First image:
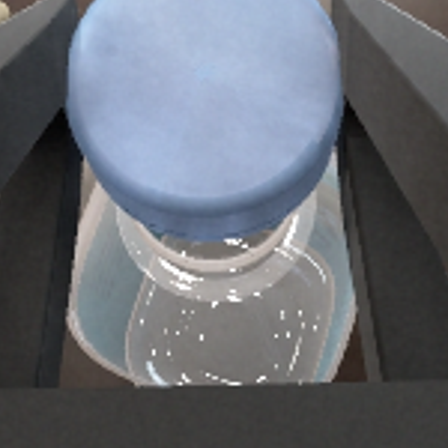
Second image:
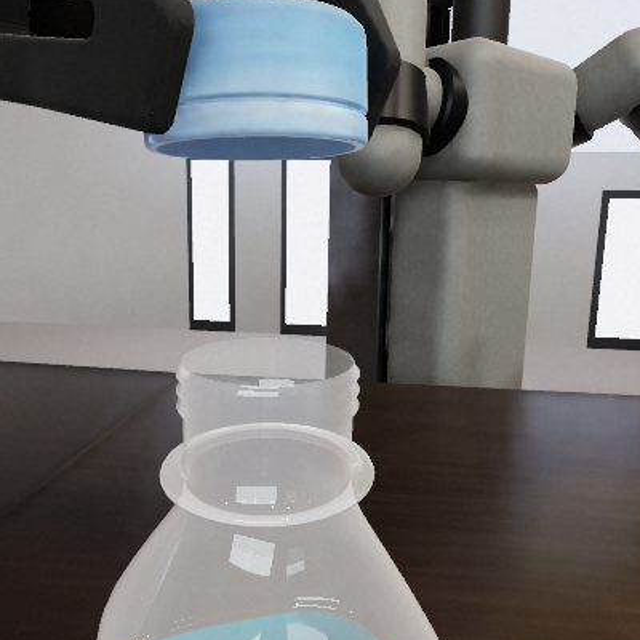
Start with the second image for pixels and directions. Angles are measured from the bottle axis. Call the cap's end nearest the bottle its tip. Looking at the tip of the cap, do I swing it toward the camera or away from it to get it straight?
Away

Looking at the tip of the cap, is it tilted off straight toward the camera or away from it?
Toward

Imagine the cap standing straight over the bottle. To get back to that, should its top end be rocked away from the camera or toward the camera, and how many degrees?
Toward the camera, 2.3 degrees.

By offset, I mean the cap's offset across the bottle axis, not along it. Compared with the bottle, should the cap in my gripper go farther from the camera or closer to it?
It should go closer to the camera.

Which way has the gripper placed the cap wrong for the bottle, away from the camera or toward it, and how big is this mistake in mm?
Away from the camera, 1.1 mm.

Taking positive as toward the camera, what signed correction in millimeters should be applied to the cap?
+1.1 mm

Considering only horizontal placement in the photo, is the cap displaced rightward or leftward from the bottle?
It's displaced leftward.

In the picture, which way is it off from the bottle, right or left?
left

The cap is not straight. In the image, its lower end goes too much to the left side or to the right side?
right

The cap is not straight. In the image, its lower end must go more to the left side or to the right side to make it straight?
left

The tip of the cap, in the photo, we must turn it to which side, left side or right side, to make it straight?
left
